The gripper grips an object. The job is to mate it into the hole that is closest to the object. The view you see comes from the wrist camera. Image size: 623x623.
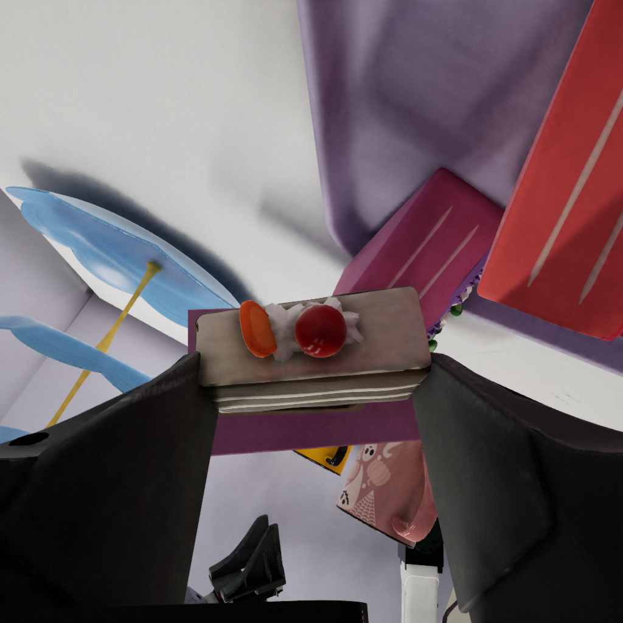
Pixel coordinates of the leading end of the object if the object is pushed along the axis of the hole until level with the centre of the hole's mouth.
(293, 391)

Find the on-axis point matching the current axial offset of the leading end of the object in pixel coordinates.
(305, 358)

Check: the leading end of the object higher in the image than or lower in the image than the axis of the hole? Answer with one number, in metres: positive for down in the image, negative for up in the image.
0.0044

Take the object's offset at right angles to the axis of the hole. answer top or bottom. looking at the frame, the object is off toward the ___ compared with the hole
bottom

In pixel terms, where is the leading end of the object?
(310, 371)

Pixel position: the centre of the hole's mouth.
(289, 382)

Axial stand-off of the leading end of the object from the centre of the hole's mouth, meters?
Can't tell exactly from nearly end-on: about 0.0610 to 0.0850 m. A look from the side would settle it.

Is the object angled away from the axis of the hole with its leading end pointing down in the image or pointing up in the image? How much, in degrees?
down, 8 degrees

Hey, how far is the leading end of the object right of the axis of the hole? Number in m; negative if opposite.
0.0019

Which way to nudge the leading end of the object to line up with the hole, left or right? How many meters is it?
left, 0.0019 m

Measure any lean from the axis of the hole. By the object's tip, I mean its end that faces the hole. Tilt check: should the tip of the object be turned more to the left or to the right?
left

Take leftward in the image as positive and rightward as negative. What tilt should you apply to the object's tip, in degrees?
7°

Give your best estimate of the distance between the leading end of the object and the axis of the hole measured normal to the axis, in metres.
0.0048 m
